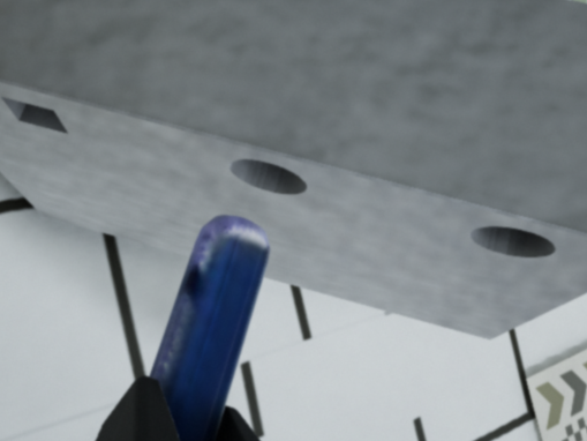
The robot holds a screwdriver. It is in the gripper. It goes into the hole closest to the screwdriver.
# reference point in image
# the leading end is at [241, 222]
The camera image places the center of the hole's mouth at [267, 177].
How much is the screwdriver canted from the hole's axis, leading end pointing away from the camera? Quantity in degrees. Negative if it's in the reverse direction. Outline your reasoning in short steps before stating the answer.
If it were straight, the screwdriver would be seen about 74° from end-on
It's seen about 70° from end-on
Its tail end leans 74 - 70 = 4° nearer to the camera, so its leading end points further from the camera
Answer: 4
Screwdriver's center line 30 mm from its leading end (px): [193, 372]
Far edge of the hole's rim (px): [263, 189]
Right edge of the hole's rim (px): [306, 189]
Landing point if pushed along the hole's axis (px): [256, 174]
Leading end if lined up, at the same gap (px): [253, 225]
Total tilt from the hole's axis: 4°
